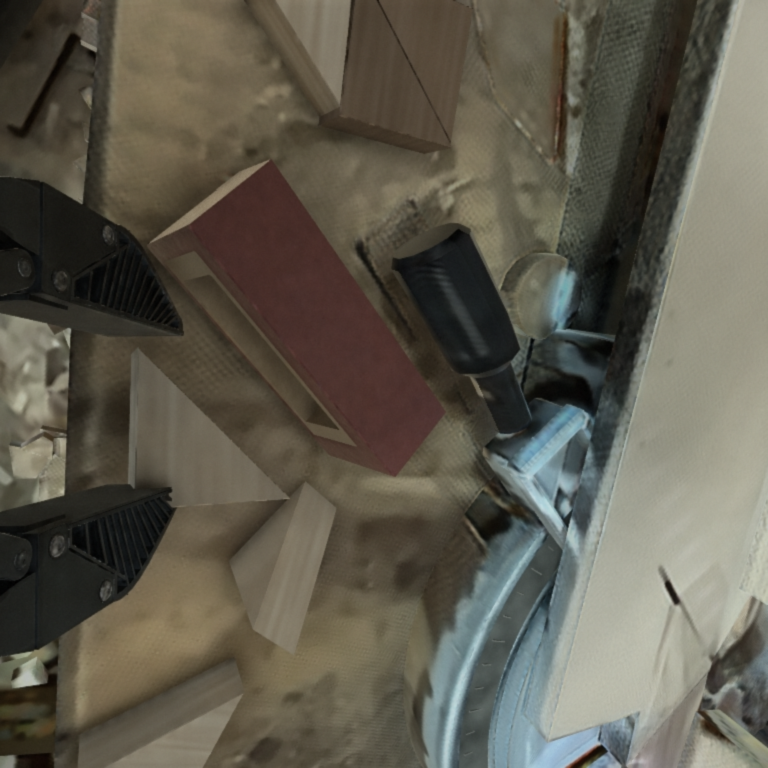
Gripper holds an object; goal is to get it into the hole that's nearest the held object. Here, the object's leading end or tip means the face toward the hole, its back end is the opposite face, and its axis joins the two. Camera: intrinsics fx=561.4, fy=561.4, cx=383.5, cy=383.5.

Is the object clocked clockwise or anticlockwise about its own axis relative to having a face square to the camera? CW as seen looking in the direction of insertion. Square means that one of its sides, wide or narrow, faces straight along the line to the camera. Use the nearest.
Clockwise
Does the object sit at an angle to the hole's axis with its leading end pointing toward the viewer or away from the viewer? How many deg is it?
1.1 deg toward
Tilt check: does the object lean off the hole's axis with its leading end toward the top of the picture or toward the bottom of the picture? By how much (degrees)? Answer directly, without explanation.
1.0 deg down
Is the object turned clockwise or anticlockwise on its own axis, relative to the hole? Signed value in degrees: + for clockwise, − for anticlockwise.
-10.4
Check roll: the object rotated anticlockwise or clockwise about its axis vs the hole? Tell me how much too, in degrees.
10.4 deg anticlockwise
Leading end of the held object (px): (211, 426)
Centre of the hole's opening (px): (264, 357)
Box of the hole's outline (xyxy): [183, 274, 340, 430]
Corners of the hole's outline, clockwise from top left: (183, 280), (210, 274), (340, 430), (305, 421)
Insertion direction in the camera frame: [0.60, -0.70, 0.39]
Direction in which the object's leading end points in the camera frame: [0.62, -0.69, 0.38]
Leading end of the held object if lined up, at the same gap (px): (202, 419)
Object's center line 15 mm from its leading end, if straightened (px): (179, 458)
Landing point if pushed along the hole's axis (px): (273, 364)
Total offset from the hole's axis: 4 mm
